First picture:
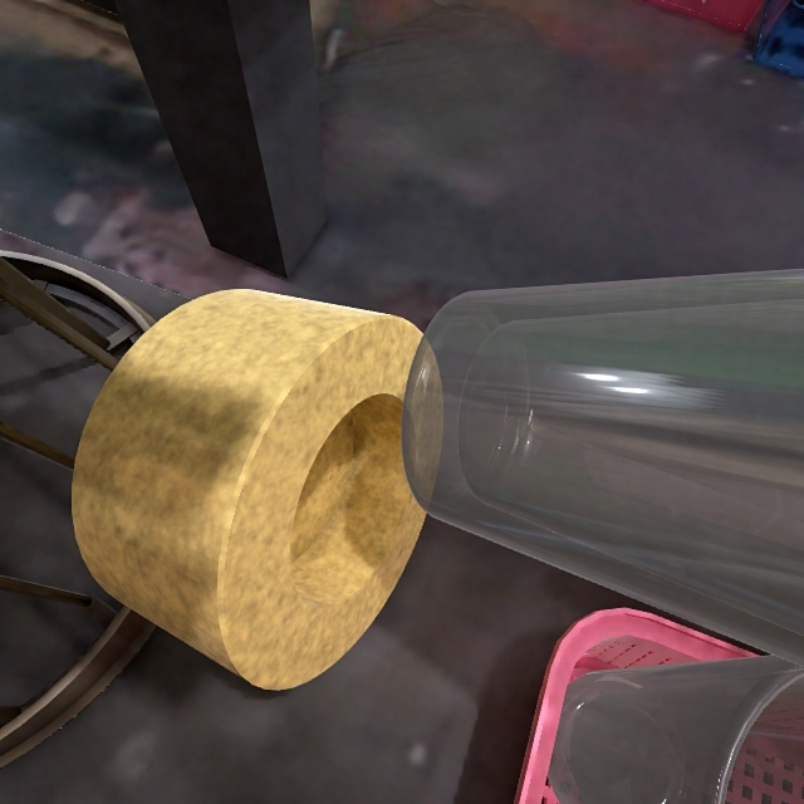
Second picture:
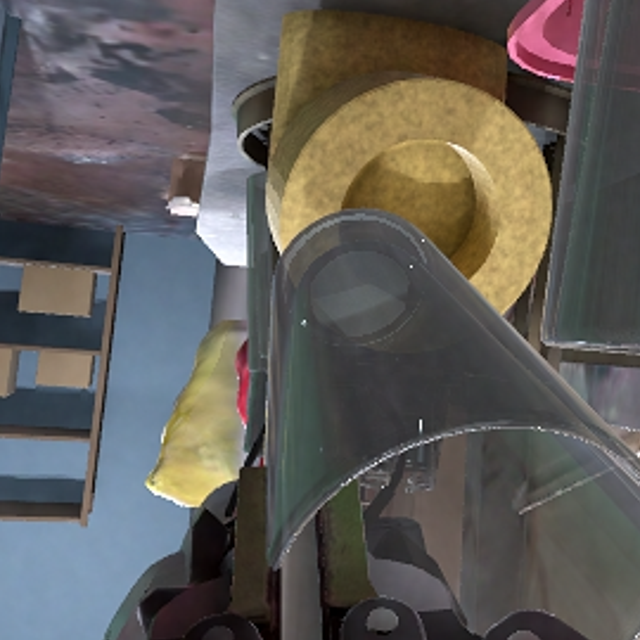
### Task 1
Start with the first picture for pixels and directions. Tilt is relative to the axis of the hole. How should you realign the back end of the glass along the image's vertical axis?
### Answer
Tilt it down

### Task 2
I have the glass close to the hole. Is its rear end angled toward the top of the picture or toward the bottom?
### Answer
Top

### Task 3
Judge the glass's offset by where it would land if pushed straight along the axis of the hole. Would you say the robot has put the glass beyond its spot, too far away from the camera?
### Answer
No

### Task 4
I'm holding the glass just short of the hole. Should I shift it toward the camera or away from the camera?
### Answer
I should shift it away from the camera.

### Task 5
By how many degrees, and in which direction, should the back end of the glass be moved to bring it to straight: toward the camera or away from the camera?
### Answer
7°, away from the camera

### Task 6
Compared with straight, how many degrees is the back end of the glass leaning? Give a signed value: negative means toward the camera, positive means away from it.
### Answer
-7°

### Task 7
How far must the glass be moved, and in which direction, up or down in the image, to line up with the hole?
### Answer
30 mm down
